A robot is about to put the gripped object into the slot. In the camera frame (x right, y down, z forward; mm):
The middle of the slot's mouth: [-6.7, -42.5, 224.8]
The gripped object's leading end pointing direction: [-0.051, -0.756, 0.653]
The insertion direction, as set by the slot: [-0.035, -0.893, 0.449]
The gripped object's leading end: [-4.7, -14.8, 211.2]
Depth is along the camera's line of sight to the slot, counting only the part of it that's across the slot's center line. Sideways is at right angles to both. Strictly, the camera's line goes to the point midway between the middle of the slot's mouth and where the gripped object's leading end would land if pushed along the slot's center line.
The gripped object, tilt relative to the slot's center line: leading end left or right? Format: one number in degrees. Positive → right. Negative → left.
-1
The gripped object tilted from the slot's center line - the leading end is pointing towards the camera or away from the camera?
Away
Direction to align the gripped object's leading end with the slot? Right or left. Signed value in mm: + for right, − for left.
-0.9
